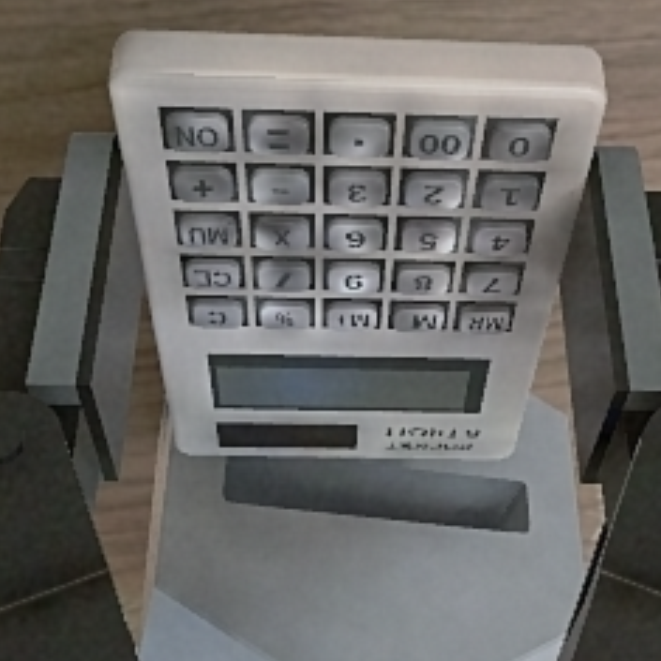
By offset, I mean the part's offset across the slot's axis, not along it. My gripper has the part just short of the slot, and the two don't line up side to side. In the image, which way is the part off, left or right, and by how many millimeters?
Left, 9 mm

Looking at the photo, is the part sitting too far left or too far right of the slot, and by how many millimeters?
Too far left, 9 mm

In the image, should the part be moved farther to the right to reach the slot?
Yes

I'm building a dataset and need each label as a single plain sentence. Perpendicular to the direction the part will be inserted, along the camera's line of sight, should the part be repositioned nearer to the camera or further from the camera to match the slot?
It should be repositioned further from the camera.

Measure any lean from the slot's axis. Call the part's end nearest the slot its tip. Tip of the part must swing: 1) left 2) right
1

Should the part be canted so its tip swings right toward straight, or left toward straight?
Left

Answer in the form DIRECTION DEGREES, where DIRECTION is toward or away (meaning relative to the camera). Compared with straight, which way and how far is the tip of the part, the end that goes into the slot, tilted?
away 6.5

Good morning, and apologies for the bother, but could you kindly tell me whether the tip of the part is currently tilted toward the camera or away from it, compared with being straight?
Away

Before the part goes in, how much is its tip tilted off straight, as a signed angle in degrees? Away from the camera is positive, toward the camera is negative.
+6.5°
